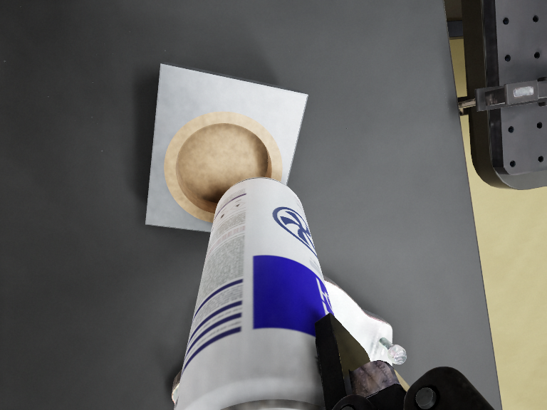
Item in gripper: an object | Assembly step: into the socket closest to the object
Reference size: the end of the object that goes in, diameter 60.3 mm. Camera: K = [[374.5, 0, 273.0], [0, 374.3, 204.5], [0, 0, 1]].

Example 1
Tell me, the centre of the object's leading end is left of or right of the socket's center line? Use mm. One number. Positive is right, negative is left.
17.9

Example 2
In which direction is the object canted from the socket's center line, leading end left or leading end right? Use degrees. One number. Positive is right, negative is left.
5.4

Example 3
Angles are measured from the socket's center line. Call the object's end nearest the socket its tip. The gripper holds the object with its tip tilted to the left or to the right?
The tip is tilted to the right.

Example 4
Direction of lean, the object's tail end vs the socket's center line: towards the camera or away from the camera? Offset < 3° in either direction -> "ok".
ok

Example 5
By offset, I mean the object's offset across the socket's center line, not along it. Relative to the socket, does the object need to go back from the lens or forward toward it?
Forward toward the lens, 32.8 mm.

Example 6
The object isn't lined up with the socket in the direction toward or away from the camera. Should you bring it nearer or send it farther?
Nearer
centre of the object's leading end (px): (259, 216)
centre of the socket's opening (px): (224, 171)
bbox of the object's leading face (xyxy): [216, 176, 301, 252]
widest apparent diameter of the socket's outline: 96 px
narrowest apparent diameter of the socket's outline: 91 px
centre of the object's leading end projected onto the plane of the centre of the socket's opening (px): (257, 209)
